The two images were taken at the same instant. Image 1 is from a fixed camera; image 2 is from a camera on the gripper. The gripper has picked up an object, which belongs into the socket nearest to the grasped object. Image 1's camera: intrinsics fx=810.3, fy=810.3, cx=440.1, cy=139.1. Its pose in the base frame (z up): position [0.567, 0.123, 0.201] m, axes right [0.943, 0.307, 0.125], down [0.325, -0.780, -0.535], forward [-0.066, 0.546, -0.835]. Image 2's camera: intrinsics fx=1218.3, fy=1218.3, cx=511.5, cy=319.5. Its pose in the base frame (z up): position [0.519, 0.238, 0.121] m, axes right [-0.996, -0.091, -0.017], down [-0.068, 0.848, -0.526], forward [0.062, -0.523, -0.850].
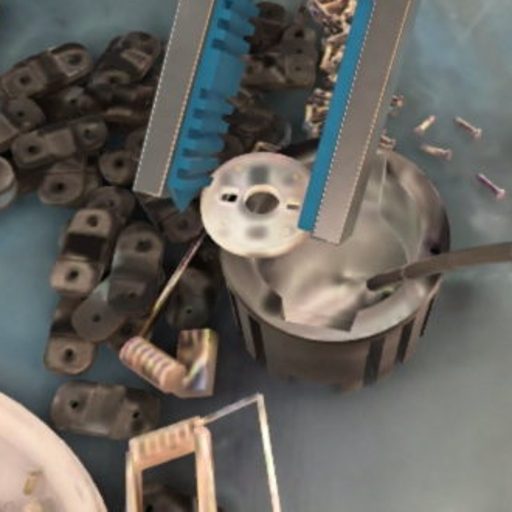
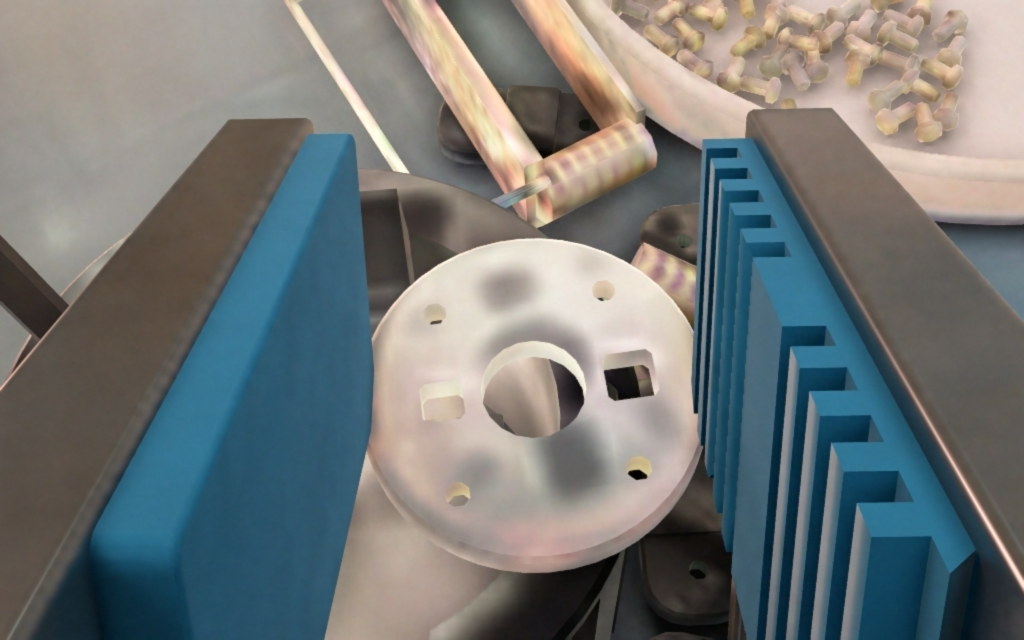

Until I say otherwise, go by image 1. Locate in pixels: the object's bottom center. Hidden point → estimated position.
(262, 206)

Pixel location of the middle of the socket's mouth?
(337, 231)

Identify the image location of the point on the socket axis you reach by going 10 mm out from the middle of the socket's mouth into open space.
(337, 210)

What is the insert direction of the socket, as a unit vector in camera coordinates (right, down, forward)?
[-0.13, 0.54, 0.84]

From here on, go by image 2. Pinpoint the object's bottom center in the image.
(533, 403)

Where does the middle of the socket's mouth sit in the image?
(313, 421)

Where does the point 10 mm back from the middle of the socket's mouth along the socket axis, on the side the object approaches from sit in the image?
(290, 356)

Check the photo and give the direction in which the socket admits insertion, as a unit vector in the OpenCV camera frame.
[0.02, 0.53, 0.85]

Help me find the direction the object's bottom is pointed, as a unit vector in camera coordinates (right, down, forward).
[0.03, 0.45, 0.89]

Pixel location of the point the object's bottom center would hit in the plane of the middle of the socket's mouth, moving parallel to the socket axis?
(533, 420)

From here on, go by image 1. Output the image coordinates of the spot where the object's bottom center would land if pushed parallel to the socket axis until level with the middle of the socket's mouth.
(263, 211)

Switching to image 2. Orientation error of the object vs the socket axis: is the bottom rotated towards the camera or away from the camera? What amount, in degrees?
Away, 5°

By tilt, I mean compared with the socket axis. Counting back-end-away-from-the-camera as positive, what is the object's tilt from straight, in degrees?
-5 degrees

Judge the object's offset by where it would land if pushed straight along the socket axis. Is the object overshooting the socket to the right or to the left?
right

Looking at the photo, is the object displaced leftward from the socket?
No

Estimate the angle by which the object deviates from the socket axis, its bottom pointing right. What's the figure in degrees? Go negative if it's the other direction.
2

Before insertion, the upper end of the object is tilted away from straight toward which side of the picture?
Left

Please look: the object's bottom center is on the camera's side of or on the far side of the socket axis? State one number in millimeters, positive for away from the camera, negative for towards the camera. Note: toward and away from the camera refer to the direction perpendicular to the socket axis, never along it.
-3.2
